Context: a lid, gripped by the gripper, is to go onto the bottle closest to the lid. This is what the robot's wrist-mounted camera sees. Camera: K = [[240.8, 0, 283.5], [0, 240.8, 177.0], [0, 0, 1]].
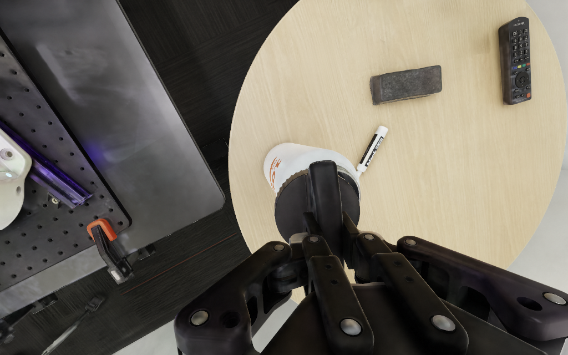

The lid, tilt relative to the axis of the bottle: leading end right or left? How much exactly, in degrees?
Right, 8 degrees
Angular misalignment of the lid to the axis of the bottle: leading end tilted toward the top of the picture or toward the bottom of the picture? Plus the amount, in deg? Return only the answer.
0 degrees
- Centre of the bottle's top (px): (333, 199)
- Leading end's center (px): (313, 206)
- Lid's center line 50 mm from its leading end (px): (325, 228)
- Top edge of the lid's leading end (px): (314, 167)
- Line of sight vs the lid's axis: 20 degrees
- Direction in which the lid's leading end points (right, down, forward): [-0.04, -0.18, 0.98]
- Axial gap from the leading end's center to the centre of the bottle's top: 15.9 mm
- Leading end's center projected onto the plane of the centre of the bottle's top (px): (308, 201)
